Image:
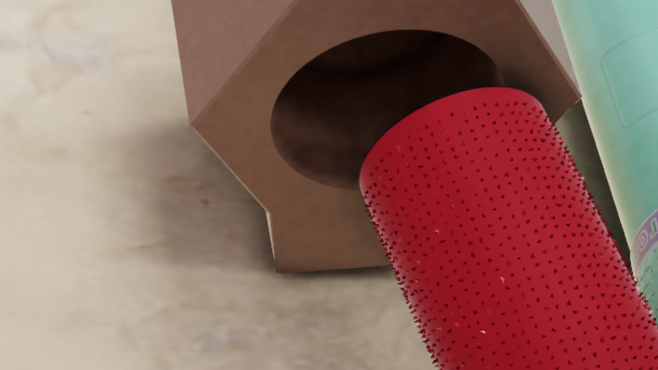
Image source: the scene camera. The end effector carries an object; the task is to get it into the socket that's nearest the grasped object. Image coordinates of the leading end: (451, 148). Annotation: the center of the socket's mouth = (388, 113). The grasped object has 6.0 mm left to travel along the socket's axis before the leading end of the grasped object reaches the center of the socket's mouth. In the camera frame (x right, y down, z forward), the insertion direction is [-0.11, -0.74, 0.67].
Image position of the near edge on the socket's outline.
(367, 34)
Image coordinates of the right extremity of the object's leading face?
(543, 112)
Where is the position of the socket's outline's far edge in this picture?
(406, 185)
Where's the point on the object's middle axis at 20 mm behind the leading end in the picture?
(490, 231)
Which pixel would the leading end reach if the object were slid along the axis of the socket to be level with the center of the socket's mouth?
(445, 125)
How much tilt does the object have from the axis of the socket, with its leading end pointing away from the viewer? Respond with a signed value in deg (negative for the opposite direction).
-7
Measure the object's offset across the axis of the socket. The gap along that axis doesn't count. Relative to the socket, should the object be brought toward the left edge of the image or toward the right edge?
It should be brought toward the left edge.
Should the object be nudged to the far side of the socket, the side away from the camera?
No
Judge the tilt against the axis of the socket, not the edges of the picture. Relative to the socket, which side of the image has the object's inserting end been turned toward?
Left
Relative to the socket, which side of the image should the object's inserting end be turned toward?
Right
